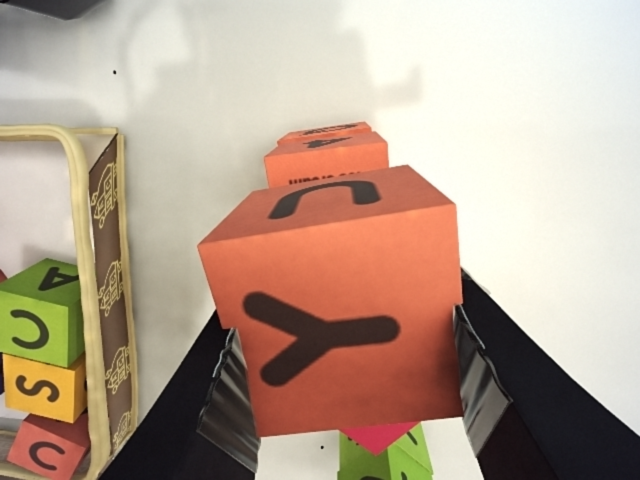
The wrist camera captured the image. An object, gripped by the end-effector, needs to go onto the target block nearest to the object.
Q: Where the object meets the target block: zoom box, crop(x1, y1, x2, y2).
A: crop(140, 30, 530, 420)
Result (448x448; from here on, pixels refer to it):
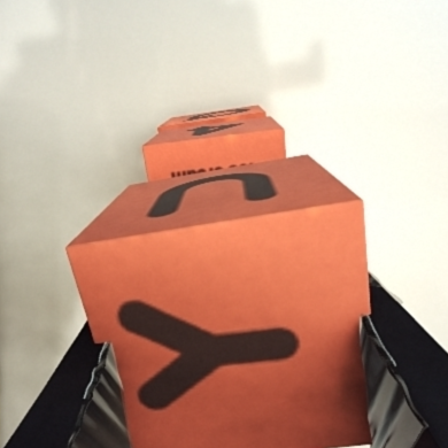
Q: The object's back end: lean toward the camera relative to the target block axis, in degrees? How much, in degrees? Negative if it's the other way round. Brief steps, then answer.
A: Leading end at [231, 253]
30 mm back along its center line: [231, 302]
If it were straight, that would be at [231, 305]
The difference has a component of 2.6 px toward the camera
At about 3.96 px/mm, that's 2.6 / 3.96 = 0.7 mm
Its back end leans asin(0.7 / 30) = 1° that way, so its leading end points away from the camera
Answer: 1
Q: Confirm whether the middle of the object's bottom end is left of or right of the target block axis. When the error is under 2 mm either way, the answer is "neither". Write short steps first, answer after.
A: Leading end at [231, 253], target block at [220, 206]
Gap along the axis ≈ 34.8 mm
Pushed straight on, it lands at [230, 216]
Its miss has a component of 10.7 px right
Scale that way ≈ 2.76 px/mm
Offset = 10.7 / 2.76 = 3.9 mm
Answer: Right
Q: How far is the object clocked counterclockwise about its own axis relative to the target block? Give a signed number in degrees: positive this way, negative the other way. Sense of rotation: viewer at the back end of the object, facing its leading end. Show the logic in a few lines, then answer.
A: Across its leading end, its midline runs from [148, 266] to [317, 240]
Matched to the target block, that would run from [147, 261] to [317, 244]
So it's rolled about 3° counterclockwise
Answer: 3
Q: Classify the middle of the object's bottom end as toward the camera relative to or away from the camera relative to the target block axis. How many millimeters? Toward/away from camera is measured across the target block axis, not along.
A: Away, 4.0 mm
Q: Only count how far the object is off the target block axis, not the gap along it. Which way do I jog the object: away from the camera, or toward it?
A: toward
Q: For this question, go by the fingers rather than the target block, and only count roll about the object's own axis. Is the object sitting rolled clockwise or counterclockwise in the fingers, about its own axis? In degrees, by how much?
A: Counterclockwise, 1°
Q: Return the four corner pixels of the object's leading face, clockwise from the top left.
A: [128, 184], [308, 153], [325, 316], [166, 337]
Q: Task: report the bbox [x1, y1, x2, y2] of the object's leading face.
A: [128, 153, 325, 337]
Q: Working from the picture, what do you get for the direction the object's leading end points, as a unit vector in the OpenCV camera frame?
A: [0.05, -0.34, 0.94]
